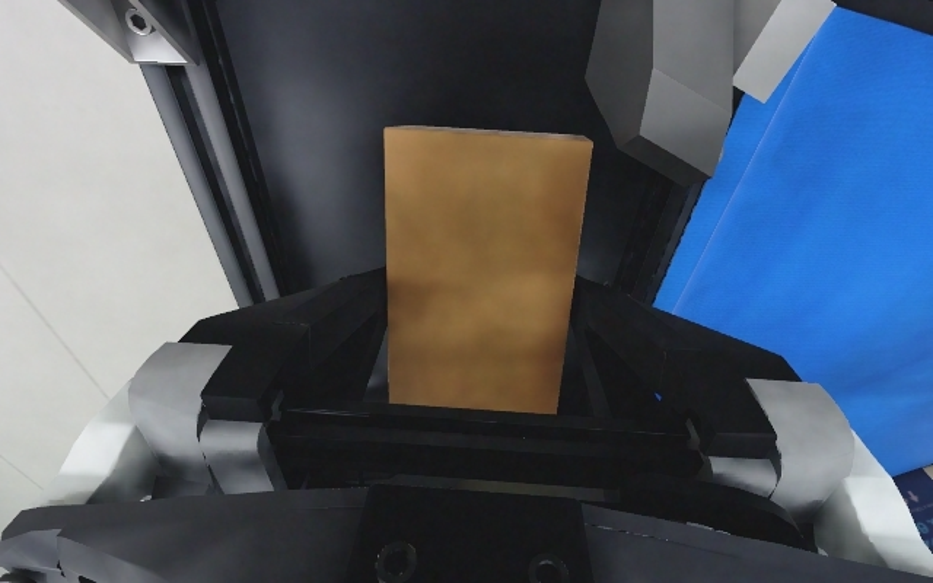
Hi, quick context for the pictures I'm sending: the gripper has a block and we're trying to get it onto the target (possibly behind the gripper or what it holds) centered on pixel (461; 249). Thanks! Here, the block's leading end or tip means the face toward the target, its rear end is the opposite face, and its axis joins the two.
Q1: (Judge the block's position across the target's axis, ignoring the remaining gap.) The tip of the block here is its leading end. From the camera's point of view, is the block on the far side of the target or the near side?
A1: The near side
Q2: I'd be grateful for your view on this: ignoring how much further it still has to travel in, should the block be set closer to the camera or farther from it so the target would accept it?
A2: farther
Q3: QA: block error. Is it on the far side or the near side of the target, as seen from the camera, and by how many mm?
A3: Near side, 13.2 mm
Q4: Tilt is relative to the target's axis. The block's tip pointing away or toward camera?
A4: away
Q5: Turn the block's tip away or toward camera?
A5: toward
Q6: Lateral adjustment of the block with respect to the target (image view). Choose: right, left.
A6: Left
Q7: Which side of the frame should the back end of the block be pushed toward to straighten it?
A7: Right
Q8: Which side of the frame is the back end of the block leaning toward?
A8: Left
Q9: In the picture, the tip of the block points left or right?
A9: right
